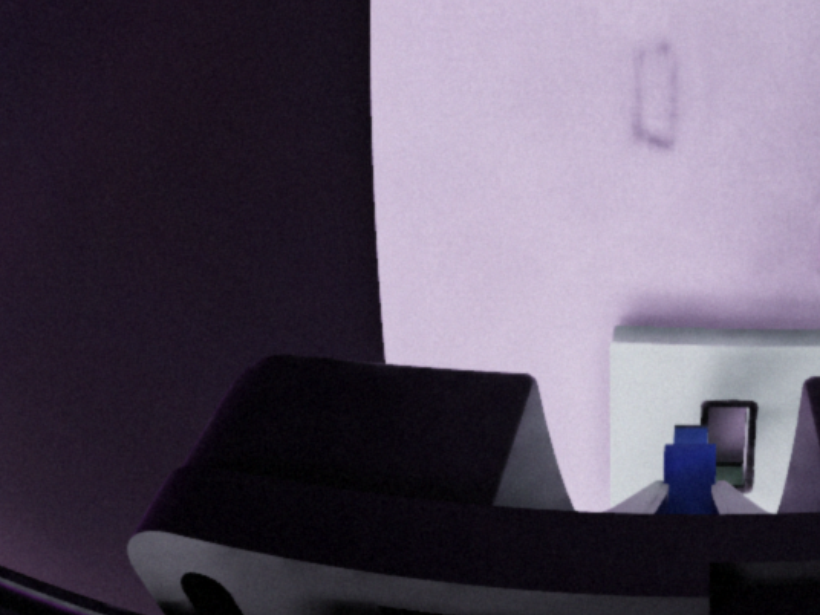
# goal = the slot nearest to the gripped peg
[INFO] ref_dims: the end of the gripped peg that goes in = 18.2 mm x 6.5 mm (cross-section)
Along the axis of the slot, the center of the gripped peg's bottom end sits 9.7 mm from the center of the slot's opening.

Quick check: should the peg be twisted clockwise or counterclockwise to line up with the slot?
clockwise

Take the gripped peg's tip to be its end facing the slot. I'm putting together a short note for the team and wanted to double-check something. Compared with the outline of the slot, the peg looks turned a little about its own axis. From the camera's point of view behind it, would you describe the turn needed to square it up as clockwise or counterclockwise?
Clockwise

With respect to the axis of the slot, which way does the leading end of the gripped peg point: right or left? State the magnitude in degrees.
0.7 degrees right

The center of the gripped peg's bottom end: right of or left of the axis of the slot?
left

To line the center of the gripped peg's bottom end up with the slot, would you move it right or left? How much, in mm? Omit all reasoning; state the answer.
7 mm right

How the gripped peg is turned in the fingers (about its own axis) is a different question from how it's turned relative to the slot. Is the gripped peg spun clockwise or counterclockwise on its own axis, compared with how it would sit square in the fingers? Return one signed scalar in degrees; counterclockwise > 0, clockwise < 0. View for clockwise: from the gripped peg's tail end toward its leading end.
0.6

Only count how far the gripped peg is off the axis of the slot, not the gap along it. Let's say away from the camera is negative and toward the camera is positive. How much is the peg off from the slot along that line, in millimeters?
+3 mm

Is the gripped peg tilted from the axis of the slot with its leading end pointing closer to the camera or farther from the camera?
closer

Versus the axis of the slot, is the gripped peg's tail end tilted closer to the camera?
no

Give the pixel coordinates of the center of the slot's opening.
(727, 448)

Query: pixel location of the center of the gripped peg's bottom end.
(691, 462)

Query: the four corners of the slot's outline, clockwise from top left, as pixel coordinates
(708, 406), (750, 407), (745, 487), (704, 487)

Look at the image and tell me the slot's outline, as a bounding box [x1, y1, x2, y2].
[704, 406, 750, 487]

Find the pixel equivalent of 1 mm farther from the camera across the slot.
4.0

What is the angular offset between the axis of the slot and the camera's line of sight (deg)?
31.1

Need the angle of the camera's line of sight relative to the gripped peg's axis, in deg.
35.7

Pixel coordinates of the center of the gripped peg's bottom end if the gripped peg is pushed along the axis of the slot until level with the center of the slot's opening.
(692, 438)

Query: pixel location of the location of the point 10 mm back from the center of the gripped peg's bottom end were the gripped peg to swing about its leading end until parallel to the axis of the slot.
(691, 489)
